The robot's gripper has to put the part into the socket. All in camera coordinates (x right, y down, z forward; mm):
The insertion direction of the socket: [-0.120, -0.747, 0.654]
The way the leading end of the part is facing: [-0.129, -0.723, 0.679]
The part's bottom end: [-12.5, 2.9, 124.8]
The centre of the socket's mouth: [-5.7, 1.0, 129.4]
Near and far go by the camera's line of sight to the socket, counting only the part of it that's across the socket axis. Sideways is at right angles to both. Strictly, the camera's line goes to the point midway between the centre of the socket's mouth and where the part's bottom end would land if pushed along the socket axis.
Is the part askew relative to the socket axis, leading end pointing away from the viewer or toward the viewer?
Away

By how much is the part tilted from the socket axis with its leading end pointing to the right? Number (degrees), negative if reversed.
0

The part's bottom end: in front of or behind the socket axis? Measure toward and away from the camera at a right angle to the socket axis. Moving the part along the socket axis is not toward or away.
In front

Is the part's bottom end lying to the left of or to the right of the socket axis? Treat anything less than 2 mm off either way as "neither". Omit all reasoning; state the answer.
Left
